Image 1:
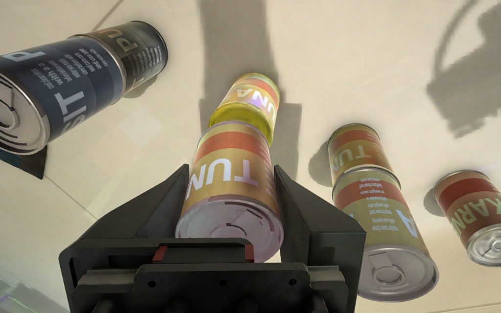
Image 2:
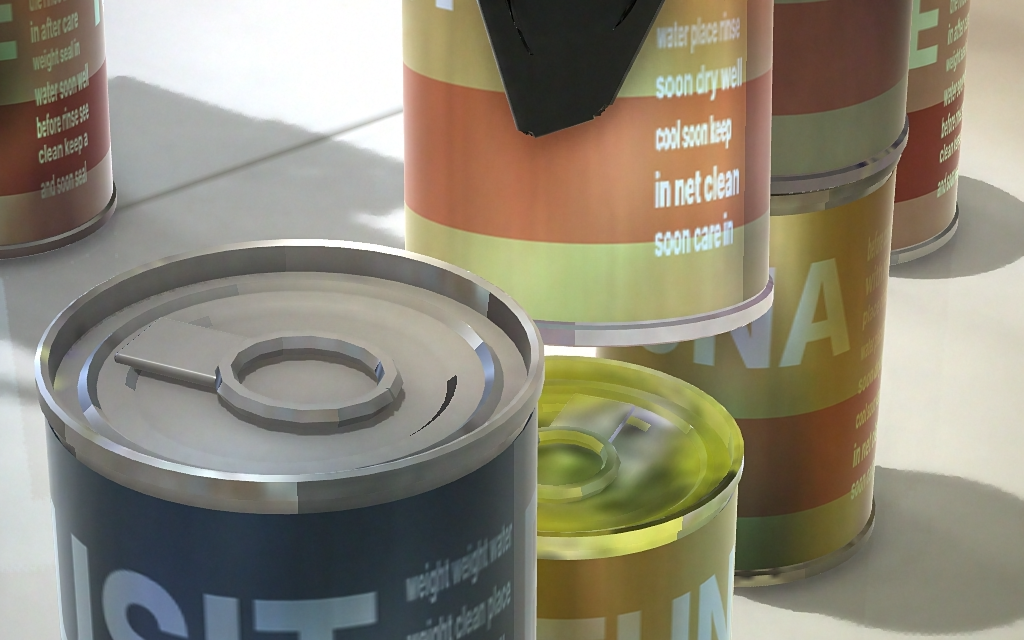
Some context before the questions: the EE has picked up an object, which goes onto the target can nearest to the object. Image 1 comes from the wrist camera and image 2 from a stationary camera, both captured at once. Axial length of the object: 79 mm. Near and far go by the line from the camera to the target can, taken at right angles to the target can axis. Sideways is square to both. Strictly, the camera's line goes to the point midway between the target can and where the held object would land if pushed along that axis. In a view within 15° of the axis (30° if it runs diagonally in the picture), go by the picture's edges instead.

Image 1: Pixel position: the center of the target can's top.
x=239, y=134
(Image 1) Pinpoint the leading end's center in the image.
x=233, y=152
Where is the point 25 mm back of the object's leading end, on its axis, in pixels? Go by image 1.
x=232, y=173
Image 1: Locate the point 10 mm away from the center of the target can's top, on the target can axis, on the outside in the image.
x=237, y=140
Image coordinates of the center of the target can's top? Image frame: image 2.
x=561, y=440
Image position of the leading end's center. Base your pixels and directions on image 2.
x=586, y=296
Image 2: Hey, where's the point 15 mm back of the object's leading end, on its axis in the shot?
x=588, y=194
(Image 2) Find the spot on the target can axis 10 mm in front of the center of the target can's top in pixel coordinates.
x=562, y=380
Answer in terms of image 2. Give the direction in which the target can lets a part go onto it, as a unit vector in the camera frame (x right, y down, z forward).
[-0.01, 0.88, 0.47]
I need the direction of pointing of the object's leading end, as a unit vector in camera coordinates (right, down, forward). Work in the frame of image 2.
[-0.01, 0.96, 0.27]
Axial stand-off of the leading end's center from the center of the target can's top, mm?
23.7 mm
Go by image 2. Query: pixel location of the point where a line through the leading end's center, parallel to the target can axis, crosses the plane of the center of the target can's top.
x=583, y=439
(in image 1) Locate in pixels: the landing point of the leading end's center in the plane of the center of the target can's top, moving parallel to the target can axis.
x=240, y=137
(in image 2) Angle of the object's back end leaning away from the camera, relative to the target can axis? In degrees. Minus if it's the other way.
12
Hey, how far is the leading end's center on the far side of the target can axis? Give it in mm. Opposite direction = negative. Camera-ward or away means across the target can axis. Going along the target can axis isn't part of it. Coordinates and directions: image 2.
0.5
